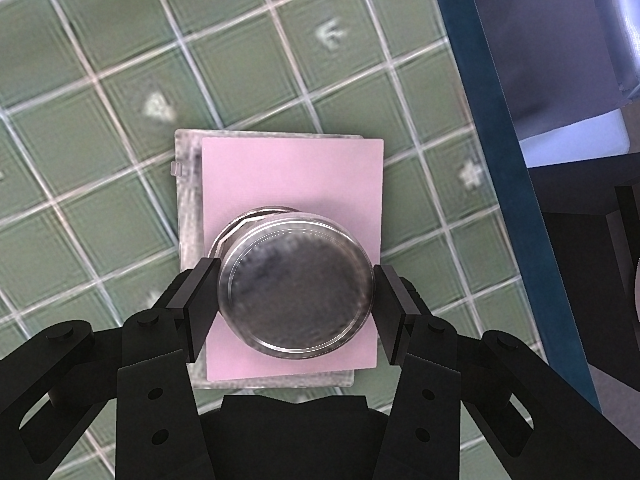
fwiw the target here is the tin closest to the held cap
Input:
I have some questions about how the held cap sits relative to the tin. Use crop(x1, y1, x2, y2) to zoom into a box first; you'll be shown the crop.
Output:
crop(180, 100, 490, 410)
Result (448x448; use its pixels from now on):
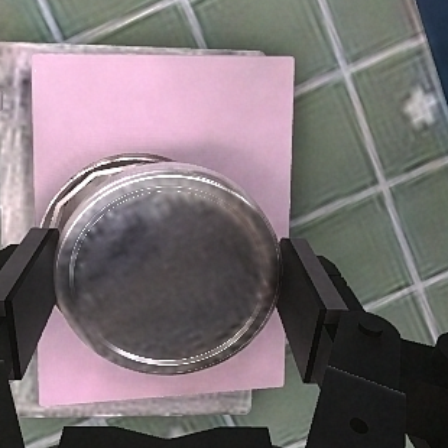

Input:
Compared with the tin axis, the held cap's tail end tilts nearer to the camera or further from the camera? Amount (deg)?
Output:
9.2 degrees further

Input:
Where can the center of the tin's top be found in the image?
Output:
[136, 255]

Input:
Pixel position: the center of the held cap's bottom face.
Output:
[170, 268]

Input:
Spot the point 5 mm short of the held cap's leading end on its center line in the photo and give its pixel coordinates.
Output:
[170, 275]

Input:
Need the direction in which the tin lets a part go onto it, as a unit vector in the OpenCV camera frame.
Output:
[-0.07, -0.14, 0.99]

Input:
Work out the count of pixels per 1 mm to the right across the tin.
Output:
3.1

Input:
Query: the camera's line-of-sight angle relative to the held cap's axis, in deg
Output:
26.3

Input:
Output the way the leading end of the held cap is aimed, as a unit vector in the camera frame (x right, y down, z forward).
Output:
[-0.06, -0.30, 0.95]

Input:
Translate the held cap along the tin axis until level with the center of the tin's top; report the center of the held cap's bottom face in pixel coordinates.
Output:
[170, 260]
